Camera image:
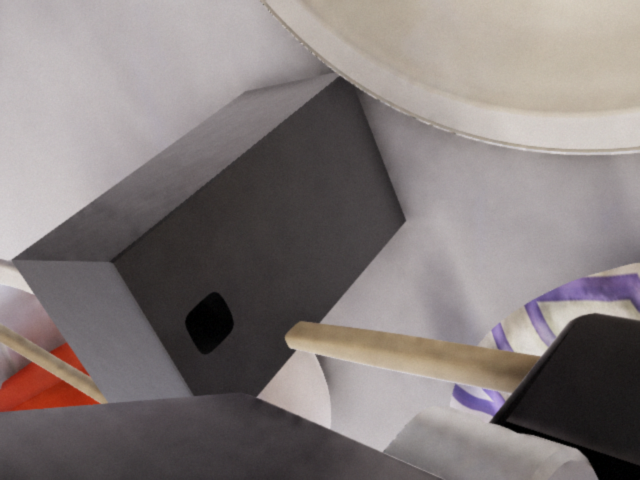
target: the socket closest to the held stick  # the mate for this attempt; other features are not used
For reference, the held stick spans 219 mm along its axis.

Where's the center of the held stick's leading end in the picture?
x=294, y=334

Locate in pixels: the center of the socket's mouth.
x=210, y=323

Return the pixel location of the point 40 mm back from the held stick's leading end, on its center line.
x=476, y=365

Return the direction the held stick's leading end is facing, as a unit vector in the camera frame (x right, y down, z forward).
[-0.68, -0.02, 0.73]

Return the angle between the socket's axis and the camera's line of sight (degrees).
41 degrees

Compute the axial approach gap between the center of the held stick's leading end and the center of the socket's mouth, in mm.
16.3 mm

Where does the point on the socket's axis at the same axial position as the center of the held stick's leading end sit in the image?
x=270, y=329

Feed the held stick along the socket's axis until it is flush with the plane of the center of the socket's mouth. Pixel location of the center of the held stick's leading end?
x=234, y=328

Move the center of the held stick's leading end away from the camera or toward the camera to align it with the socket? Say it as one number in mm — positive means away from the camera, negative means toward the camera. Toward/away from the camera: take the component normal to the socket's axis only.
-6.5

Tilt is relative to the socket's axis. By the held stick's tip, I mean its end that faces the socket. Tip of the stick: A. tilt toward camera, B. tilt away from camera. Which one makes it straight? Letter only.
A

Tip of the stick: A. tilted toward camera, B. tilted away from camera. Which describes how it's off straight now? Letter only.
B

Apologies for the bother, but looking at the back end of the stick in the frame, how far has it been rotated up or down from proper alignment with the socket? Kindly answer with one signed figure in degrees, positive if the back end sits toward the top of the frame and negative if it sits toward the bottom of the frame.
-2°

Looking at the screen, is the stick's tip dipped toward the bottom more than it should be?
No

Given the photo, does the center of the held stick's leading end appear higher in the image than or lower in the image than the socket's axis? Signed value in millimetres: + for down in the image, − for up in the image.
0.5
